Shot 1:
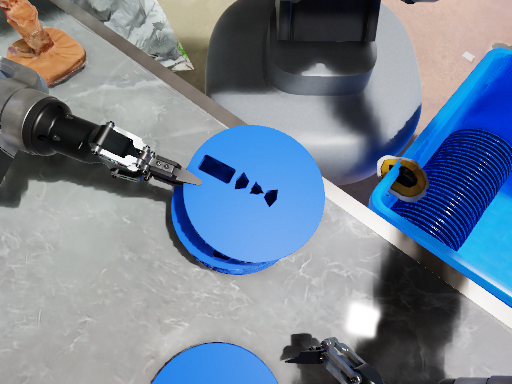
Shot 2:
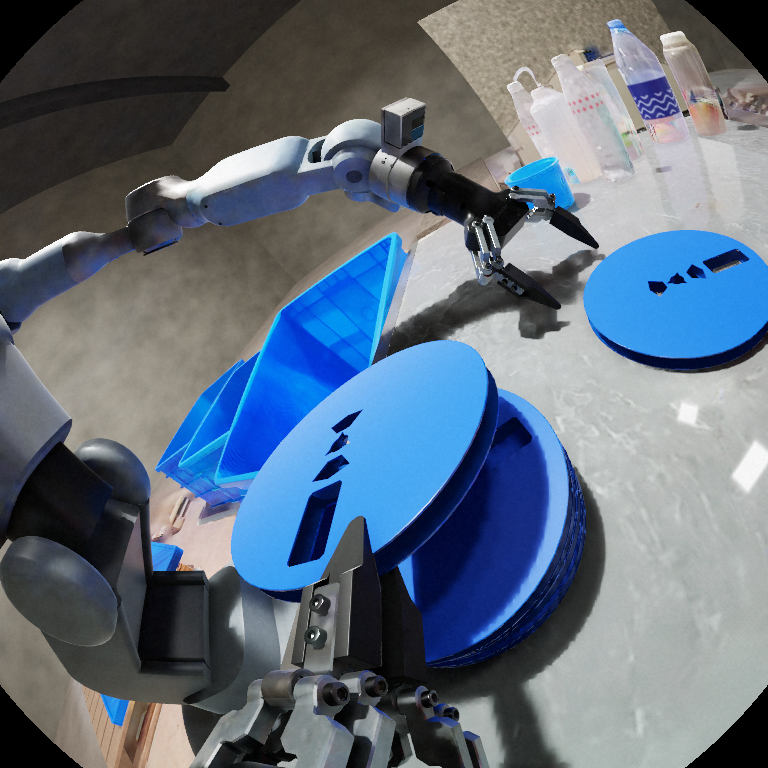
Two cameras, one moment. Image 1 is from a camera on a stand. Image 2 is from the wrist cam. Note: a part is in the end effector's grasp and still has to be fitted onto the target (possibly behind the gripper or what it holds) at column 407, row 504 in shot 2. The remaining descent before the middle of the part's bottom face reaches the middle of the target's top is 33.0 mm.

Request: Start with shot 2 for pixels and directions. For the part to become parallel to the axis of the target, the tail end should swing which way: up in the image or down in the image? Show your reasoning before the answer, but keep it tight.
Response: Leading end at (352,457)
10 mm back along its center line: (341,445)
If it were straight, that would be at (340,447)
The difference has a component of 1.6 px up in the image
At about 1.79 px/mm, that's 1.6 / 1.79 = 0.9 mm
Its tail end leans asin(0.9 / 10) = 5° that way, so its leading end points down in the image
Final answer: Down
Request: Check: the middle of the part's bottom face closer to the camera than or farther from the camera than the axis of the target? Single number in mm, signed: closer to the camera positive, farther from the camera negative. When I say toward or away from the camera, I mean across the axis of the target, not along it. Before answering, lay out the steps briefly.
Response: Shot 2: leading end at (352,457), target at (407,504)
Shot 1: leading end at (255,192), target at (236,203)
Let g be the gap along the axis, d the offset away from shot 2's camera, and s the offset downward in shot 2
s ≈ -1.1 mm
In shot 2 it looks 41.0 mm out along the axis: 0.7 g + 0.71 d = 41.0
In shot 1 it looks 25.0 mm across the axis (right is positive): 1.0 d - 0.07 s = 25.0
Solving: g = 33.3 mm, d = 24.9 mm
Final answer: -24.9
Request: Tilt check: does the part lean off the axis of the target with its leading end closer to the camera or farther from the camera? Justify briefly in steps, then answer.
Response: If it were straight, the part would be seen about 57° from end-on
It's seen about 64° from end-on
Its tail end leans 64 - 57 = 7° farther from the camera, so its leading end points closer to the camera
Final answer: Closer
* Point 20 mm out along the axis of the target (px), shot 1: (236,198)
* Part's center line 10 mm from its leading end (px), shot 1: (256,189)
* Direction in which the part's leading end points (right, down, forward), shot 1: [-0.15, 0.28, 0.95]
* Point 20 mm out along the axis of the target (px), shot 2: (386,488)
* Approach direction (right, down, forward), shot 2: [0.59, 0.65, 0.47]
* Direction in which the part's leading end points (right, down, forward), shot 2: [0.59, 0.73, 0.34]
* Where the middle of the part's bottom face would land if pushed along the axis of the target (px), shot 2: (386,485)
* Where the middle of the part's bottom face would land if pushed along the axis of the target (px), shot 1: (254,200)
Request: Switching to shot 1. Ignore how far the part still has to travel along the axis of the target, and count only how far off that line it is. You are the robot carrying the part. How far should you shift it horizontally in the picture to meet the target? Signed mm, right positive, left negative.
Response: -24.9 mm
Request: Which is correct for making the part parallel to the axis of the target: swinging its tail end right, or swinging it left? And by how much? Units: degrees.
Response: Left, 8°
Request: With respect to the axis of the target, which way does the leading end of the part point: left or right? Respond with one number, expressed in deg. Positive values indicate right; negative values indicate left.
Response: -8
